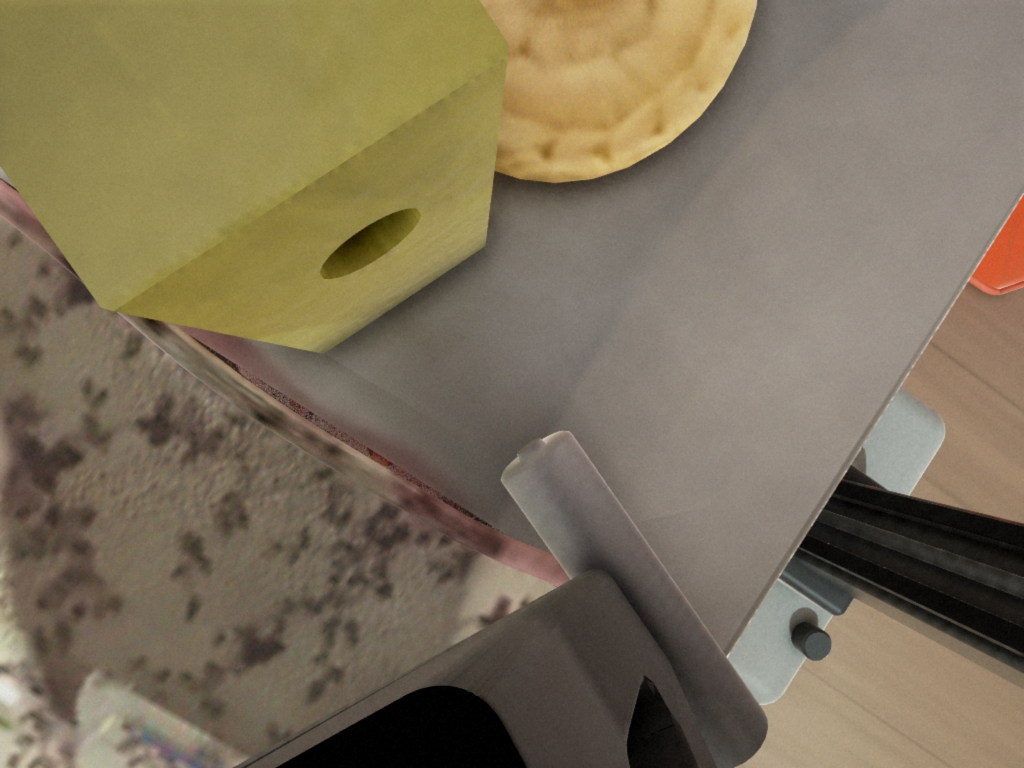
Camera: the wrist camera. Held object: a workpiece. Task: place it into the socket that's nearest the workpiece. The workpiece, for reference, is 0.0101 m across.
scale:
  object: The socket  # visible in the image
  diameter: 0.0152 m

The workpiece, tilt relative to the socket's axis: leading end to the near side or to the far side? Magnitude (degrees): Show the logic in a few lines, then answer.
If it were straight, the workpiece would be seen about 98° from end-on
It's seen about 100° from end-on
Its rear end leans 100 - 98 = 2° to the far side, so its leading end points to the near side
So: 2 deg to the near side
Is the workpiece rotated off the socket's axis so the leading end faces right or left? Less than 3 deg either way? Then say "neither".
neither
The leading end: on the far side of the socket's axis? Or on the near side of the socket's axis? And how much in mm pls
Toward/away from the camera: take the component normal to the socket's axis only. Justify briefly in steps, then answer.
Leading end at (528, 446), socket at (371, 244)
Gap along the axis ≈ 32.0 mm
Pushed straight in, it lands at (375, 222)
Its miss has a component of 16.9 px to the near side
Scale that way ≈ 2.4 px/mm
Offset = 16.9 / 2.4 = 7.0 mm
So: 7.0 mm to the near side
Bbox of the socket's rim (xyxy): [319, 208, 421, 279]
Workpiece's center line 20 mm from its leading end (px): (621, 579)
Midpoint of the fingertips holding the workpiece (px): (619, 620)
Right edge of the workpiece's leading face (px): (563, 421)
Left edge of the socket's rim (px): (321, 277)
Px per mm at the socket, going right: 7.8
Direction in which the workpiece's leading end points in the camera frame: [-0.57, -0.82, -0.07]
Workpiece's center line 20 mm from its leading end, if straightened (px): (621, 581)
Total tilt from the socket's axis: 1 deg
